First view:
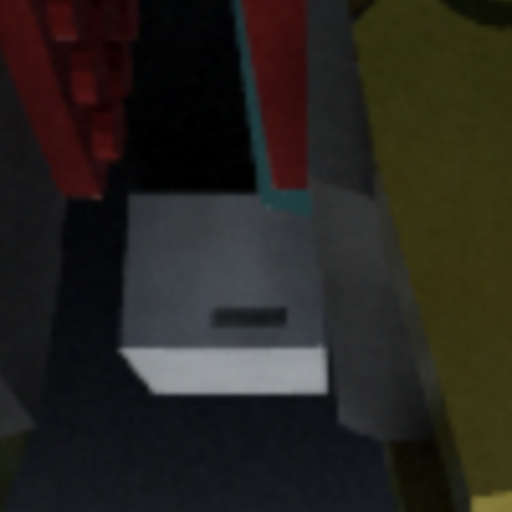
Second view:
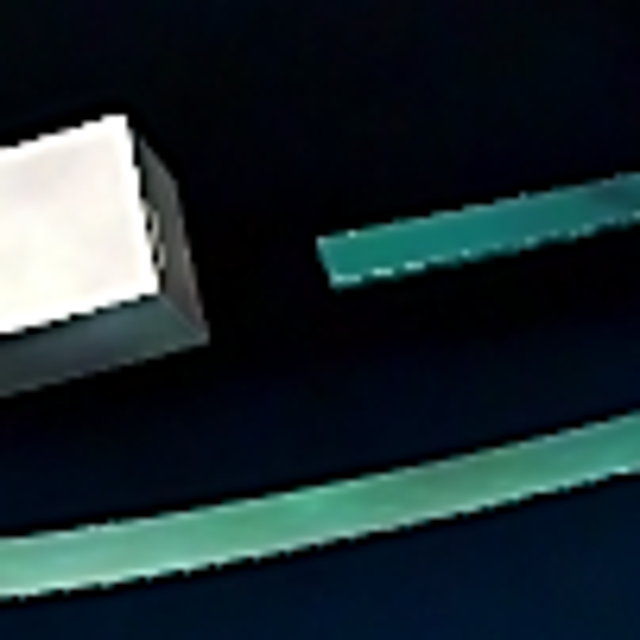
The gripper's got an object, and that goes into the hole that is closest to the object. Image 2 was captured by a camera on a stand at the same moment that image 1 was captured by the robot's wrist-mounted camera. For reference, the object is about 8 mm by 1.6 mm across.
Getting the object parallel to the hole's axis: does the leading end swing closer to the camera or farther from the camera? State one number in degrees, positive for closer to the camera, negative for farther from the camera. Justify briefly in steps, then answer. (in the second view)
If it were straight, the object would be seen about 84° from end-on
It's seen about 104° from end-on
Its back end leans 104 - 84 = 20° farther from the camera, so its leading end points closer to the camera
=> -20
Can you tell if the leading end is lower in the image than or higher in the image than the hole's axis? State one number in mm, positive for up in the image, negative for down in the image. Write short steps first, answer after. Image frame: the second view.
Leading end at [324, 263], hole at [156, 236]
Gap along the axis ≈ 18.8 mm
Pushed straight in, it lands at [185, 304]
Its miss has a component of 73.6 px down in the image
Scale that way ≈ 7.91 px/mm
Offset = 73.6 / 7.91 = 9.3 mm
=> -9.3
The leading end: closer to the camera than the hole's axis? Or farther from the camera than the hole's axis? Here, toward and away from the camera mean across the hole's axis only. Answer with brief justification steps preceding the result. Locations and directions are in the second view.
The second view: leading end at [324, 263], hole at [156, 236]
The first view: leading end at [296, 208], hole at [249, 317]
Let g be the gap along the axis, d the offset away from the second view's camera, and s the offset downward in the second view
s ≈ 9.3 mm
In the second view it looks 19.5 mm out along the axis: 0.98 g + 0.21 d - 0.01 s = 19.5
In the first view it looks 11.2 mm out along the axis: 0.25 g + 0.96 d + 0.14 s = 11.2
Solving: g = 18.8 mm, d = 5.4 mm
=> Farther
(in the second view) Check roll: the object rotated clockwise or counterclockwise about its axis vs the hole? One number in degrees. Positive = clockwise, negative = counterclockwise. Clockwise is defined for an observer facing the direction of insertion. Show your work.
Across its leading end, its midline runs from [315, 241] to [334, 286]
Matched to the hole, that would run from [316, 235] to [333, 292]
So it's rolled about 19° clockwise
=> 19
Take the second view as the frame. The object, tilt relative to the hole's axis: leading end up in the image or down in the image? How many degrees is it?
6° up
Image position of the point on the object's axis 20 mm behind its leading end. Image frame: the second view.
[470, 234]
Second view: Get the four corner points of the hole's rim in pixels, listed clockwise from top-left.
[146, 200], [152, 208], [165, 271], [159, 265]
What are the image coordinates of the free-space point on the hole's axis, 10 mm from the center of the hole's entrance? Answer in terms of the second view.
[231, 214]
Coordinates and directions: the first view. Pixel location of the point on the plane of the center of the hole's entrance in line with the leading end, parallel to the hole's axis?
[301, 253]
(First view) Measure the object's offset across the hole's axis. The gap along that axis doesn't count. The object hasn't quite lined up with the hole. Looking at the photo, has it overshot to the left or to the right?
It has overshot to the right.
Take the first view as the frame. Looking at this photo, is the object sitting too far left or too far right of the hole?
It's sitting too far right.
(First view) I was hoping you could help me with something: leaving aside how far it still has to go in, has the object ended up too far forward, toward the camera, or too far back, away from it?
back
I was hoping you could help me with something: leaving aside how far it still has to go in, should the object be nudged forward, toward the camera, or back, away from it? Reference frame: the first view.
forward
